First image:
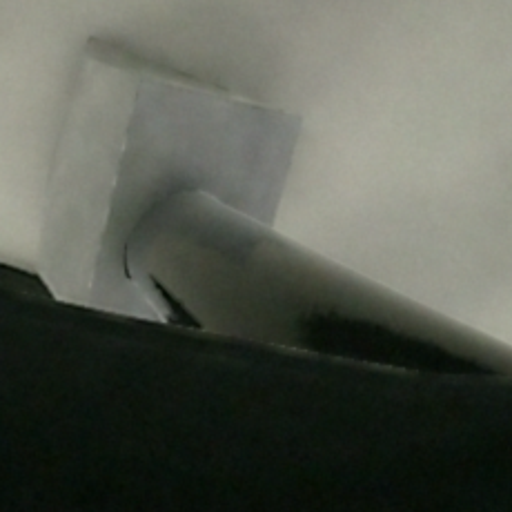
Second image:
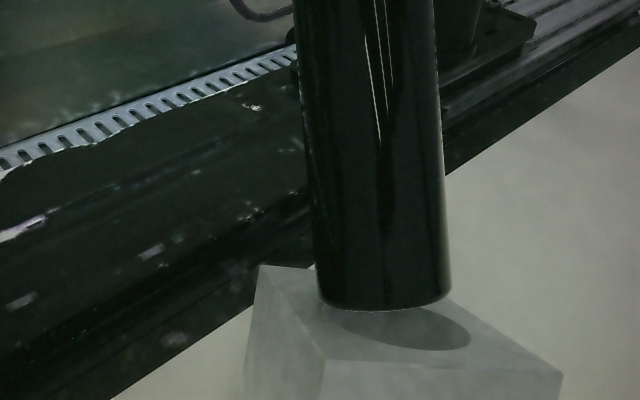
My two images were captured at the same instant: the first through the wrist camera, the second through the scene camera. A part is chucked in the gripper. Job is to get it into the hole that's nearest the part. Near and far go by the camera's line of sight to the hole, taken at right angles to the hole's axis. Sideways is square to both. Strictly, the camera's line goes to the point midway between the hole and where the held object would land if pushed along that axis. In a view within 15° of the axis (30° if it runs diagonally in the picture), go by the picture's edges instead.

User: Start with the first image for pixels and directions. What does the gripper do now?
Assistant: Swing the part's back end 15 degrees further from the camera, pivoting on its leading end. Move the part 4.1 mm further from the camera. Then slide it straight in.

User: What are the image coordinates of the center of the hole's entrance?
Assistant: (183, 251)

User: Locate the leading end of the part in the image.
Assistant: (184, 250)

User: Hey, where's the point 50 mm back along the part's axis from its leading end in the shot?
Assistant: (241, 298)

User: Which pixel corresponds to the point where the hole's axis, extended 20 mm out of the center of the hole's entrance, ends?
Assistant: (215, 276)

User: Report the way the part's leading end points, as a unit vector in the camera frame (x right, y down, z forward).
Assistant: [-0.35, -0.07, 0.93]

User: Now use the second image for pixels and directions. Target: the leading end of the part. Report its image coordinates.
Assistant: (384, 295)

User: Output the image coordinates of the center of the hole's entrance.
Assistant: (395, 320)

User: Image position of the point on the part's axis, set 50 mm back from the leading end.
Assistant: (369, 105)

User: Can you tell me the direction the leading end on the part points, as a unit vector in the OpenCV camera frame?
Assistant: [0.08, 0.99, 0.07]

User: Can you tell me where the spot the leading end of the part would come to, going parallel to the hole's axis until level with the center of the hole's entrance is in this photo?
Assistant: (380, 316)

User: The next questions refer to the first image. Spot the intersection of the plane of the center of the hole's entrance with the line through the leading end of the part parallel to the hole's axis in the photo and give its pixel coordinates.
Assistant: (175, 243)
